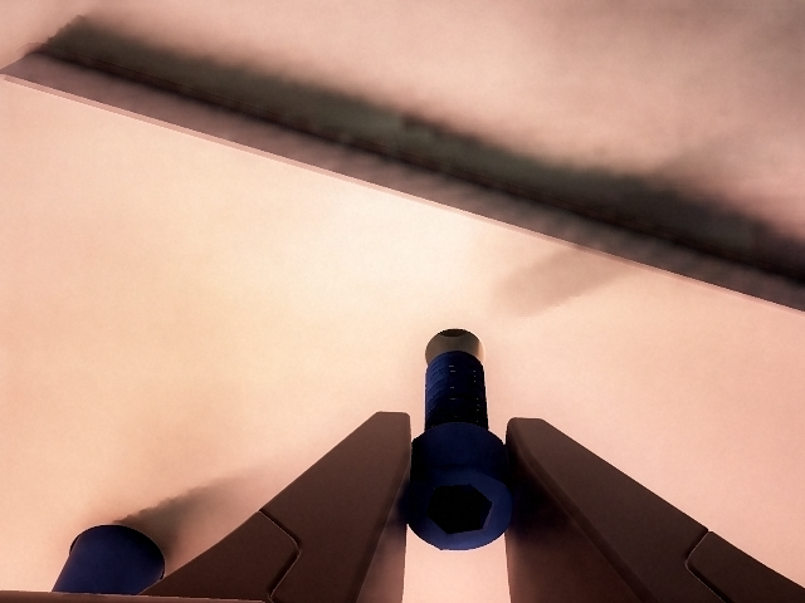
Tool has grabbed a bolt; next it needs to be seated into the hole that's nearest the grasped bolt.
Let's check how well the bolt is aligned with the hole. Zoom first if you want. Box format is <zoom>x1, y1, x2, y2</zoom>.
<zoom>270, 220, 590, 540</zoom>
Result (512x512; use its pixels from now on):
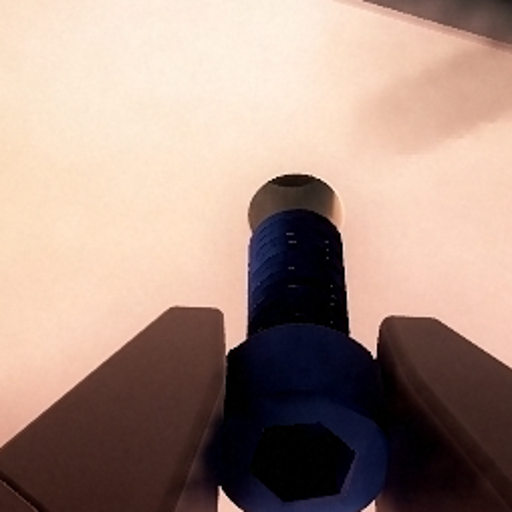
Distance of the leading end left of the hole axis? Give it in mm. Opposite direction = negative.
0.2
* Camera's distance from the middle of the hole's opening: 14.3 cm
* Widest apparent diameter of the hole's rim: 93 px
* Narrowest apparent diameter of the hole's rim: 79 px
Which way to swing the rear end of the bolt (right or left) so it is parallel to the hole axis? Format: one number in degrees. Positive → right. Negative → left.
1
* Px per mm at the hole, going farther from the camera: 8.9
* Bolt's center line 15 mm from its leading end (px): (298, 348)
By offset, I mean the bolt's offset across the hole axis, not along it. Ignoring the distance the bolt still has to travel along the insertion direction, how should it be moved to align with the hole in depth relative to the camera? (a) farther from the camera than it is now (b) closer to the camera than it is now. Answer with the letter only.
a
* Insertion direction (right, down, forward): [0.02, -0.44, 0.90]
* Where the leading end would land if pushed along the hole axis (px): (291, 166)
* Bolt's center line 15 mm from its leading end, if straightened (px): (301, 344)
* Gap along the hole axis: 14.6 mm
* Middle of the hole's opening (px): (295, 215)
